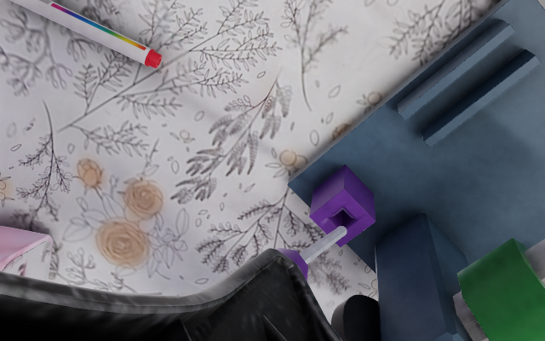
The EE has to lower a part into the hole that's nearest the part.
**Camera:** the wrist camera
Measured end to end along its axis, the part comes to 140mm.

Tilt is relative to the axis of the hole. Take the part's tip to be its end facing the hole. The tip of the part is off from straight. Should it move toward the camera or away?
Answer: toward

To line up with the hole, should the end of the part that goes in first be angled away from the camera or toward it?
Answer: toward

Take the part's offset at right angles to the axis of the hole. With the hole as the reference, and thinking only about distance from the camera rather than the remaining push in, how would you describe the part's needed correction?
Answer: Further from the camera

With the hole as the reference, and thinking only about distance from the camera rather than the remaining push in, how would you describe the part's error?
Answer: Closer to the camera than the target

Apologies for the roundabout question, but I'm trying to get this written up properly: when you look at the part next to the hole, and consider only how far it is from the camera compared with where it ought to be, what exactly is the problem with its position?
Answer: It's too close to the camera

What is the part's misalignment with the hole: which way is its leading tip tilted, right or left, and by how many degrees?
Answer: Right, 13 degrees

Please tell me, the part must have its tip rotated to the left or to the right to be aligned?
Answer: To the left.

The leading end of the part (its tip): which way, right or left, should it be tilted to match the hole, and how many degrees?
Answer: Left, 13°
